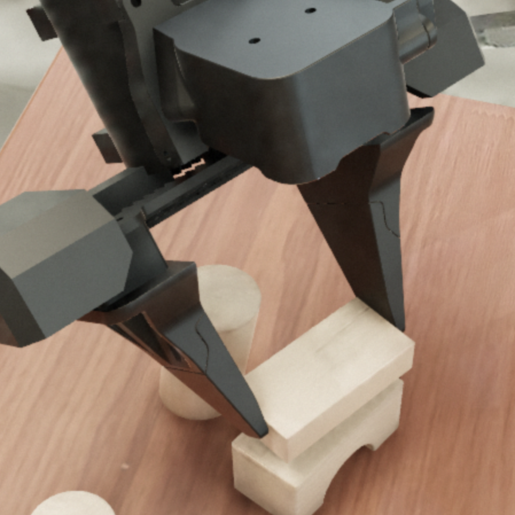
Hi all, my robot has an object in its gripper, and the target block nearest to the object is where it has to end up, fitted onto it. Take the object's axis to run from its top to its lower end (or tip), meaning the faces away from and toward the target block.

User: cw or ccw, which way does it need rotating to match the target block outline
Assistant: ccw
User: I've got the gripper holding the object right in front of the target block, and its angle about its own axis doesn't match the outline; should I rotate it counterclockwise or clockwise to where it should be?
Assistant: Rotate it 7° counterclockwise.
